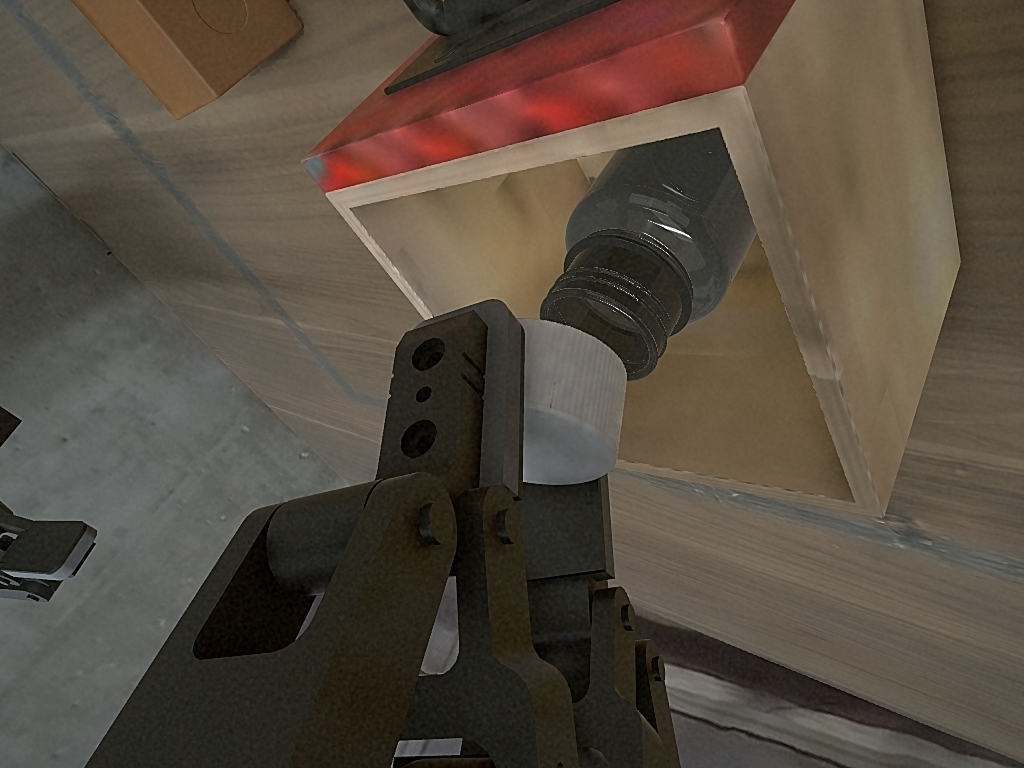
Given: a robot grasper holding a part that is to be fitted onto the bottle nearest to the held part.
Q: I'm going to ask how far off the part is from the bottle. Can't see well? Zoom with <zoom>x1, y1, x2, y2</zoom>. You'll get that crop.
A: <zoom>220, 0, 740, 520</zoom>
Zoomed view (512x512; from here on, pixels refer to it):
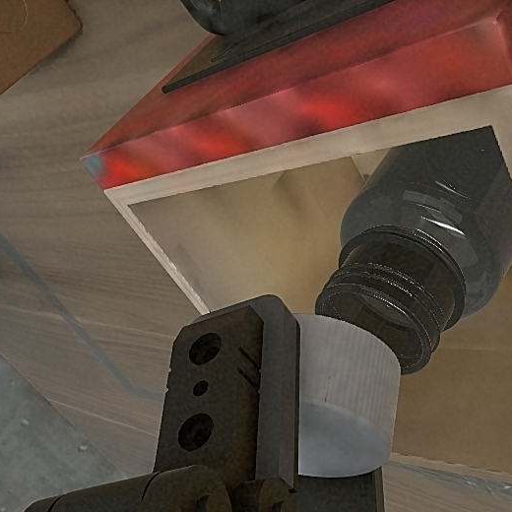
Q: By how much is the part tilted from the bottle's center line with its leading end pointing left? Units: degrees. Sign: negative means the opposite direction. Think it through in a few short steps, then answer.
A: Leading end at x=313, y=363
10 mm back along its center line: x=305, y=404
If it were straight, that would be at x=290, y=399
The difference has a component of 15.8 px right
At about 4.87 px/mm, that's 15.8 / 4.87 = 3.2 mm
Its back end leans asin(3.2 / 10) = 19° that way, so its leading end points left
Answer: 19
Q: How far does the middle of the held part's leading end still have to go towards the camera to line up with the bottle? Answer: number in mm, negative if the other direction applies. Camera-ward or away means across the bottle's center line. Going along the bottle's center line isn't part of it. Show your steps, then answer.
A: Leading end at x=313, y=363, bottle at x=369, y=334
Gap along the axis ≈ 25.5 mm
Pushed straight on, it lands at x=367, y=281
Its miss has a component of 44.3 px closer to the camera
Scale that way ≈ 2.38 px/mm
Offset = 44.3 / 2.38 = 18.6 mm
Answer: -18.6
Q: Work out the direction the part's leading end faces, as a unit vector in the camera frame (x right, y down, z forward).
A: [0.18, -0.86, 0.48]
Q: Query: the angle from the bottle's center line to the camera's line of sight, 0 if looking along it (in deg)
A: 57°
